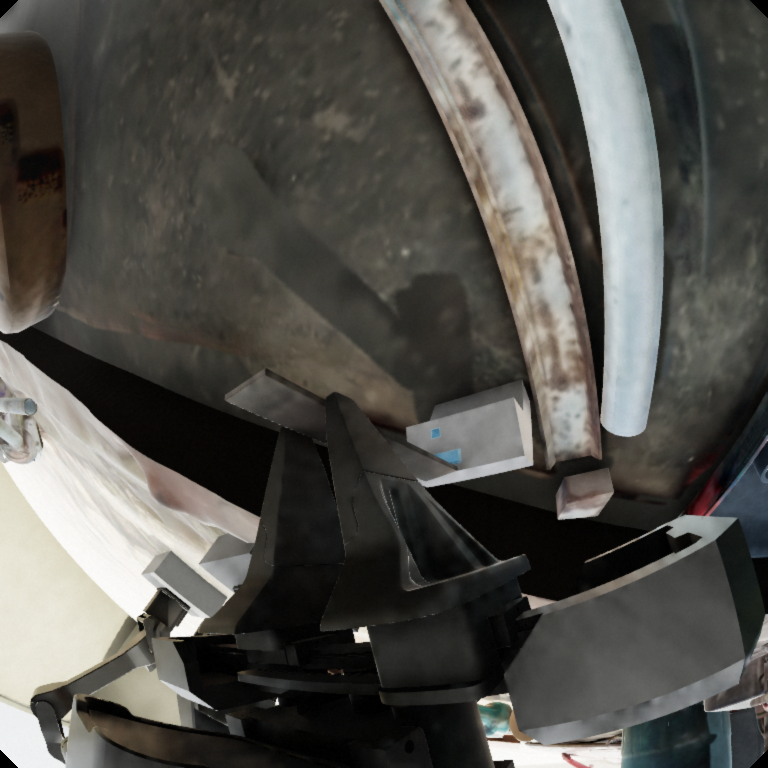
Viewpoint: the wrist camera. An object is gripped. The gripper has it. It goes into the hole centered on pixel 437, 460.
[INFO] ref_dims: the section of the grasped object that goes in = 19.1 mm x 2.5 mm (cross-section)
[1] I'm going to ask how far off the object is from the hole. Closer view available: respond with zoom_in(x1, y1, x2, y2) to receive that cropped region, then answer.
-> zoom_in(390, 420, 500, 530)
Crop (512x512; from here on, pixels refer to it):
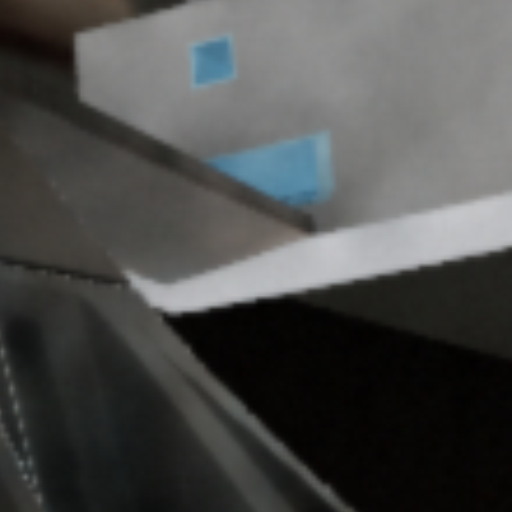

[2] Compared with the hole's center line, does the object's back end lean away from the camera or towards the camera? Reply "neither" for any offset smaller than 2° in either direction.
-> Away

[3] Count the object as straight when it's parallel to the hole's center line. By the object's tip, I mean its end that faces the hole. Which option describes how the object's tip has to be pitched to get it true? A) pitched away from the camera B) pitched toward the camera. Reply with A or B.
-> A

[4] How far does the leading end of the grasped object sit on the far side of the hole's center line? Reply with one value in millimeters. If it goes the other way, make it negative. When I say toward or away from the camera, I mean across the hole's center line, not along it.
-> -7.4

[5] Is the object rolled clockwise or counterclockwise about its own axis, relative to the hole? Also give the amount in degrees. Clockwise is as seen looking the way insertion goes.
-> 8° counterclockwise

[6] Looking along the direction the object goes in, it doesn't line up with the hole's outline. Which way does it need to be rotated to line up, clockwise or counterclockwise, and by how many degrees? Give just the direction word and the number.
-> clockwise 8
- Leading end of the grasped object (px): (241,254)
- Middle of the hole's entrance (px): (223,189)
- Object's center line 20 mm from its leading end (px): (147,213)
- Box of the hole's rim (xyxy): [131, 138, 320, 236]
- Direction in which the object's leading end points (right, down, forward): [0.60, 0.40, 0.69]
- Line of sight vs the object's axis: 32°
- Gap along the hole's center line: 2.8 mm
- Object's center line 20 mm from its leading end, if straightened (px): (160,218)
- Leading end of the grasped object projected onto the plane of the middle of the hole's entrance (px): (252,259)
